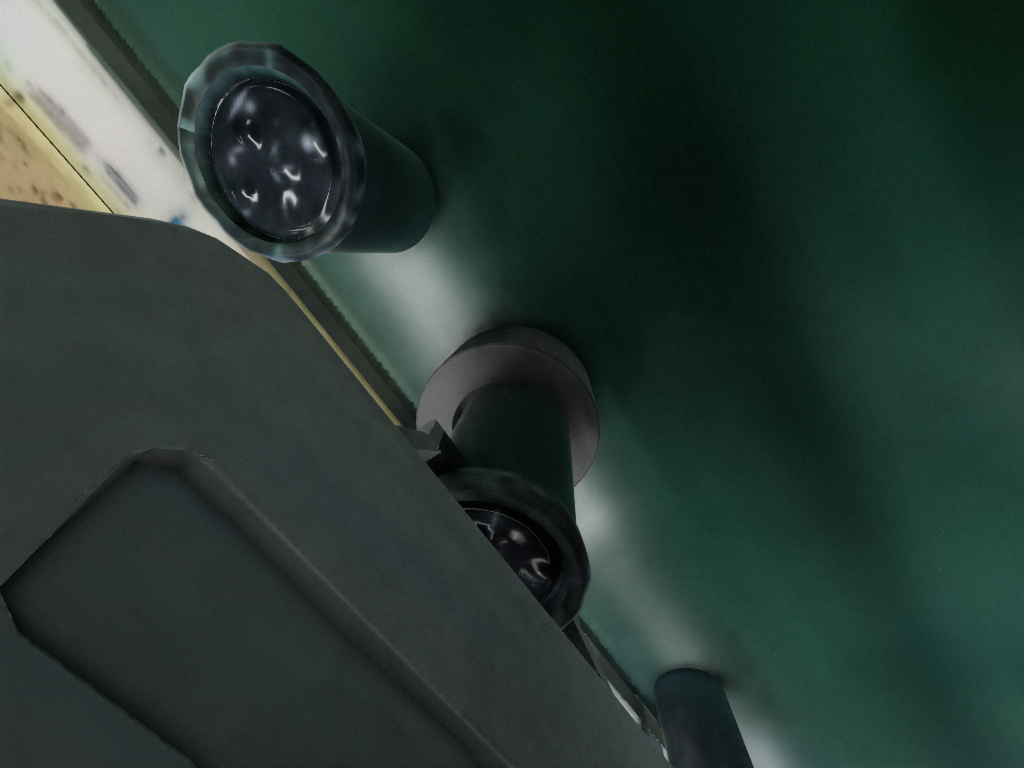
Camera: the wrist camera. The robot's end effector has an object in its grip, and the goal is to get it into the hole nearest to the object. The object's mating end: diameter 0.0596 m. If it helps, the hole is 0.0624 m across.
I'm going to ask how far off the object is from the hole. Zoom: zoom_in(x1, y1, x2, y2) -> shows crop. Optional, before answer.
zoom_in(380, 340, 630, 590)
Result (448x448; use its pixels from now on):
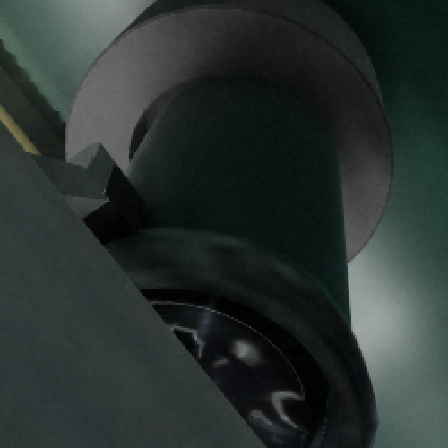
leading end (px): (242, 161)
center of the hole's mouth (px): (224, 167)
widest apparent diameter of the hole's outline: 196 px
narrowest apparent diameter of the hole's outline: 173 px
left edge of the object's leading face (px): (151, 138)
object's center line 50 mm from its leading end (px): (219, 258)
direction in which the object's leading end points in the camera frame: [0.12, -0.34, 0.93]
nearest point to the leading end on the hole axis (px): (222, 173)
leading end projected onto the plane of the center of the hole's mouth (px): (243, 155)
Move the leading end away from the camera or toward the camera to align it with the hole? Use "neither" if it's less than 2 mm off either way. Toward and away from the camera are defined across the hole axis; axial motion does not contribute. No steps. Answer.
away
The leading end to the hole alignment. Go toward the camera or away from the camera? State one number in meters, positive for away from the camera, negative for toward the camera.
+0.0058
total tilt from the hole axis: 0.2 degrees
